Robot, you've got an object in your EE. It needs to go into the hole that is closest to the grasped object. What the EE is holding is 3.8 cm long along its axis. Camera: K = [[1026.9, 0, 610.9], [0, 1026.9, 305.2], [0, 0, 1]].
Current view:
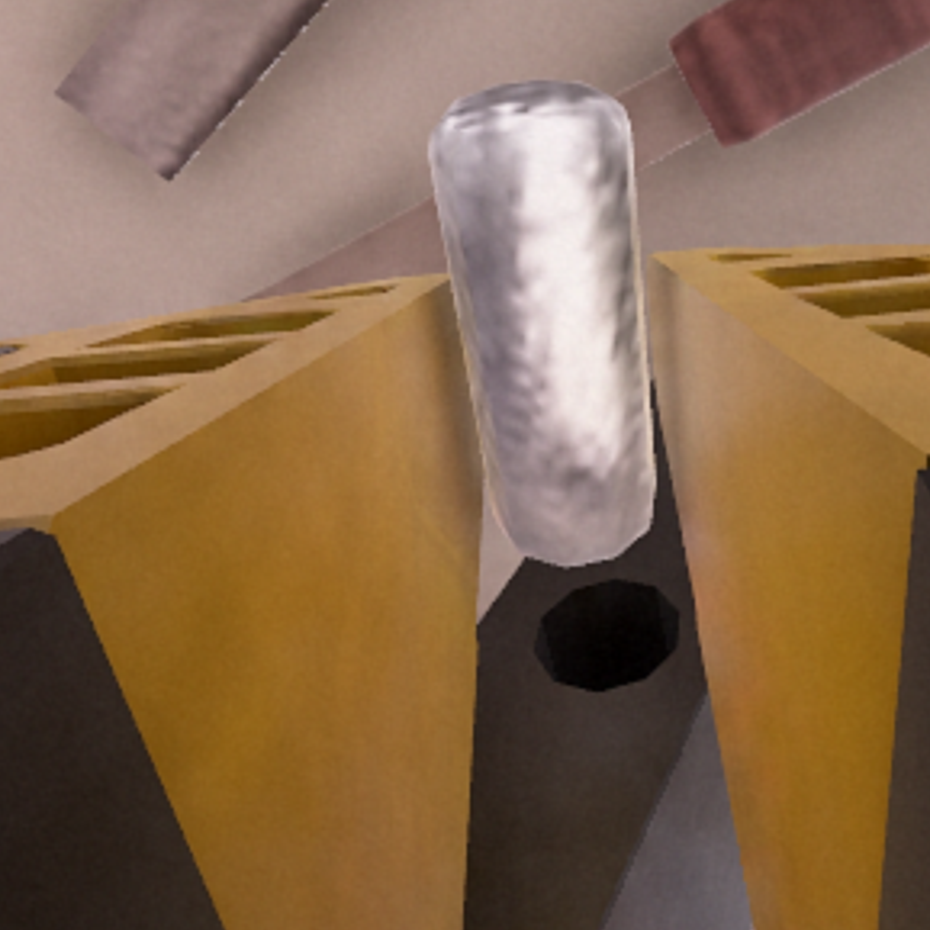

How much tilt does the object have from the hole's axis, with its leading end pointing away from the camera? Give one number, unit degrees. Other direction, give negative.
4

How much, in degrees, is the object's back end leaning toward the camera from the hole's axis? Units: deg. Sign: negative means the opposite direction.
4

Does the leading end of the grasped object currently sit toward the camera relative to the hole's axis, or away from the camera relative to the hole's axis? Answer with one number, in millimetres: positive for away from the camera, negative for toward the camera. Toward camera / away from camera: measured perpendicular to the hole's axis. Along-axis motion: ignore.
-5.2

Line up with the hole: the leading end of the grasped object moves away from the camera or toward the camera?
away

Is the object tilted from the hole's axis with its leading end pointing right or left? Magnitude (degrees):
left, 4°

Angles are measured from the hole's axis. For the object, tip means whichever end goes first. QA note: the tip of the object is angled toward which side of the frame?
Left

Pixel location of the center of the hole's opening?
[607, 632]

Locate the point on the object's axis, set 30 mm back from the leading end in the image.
[539, 204]

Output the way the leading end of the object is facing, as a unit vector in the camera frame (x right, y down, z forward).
[0.08, 0.86, 0.51]

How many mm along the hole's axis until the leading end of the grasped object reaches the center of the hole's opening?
18.0 mm

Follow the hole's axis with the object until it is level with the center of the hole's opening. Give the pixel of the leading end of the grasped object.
[611, 672]
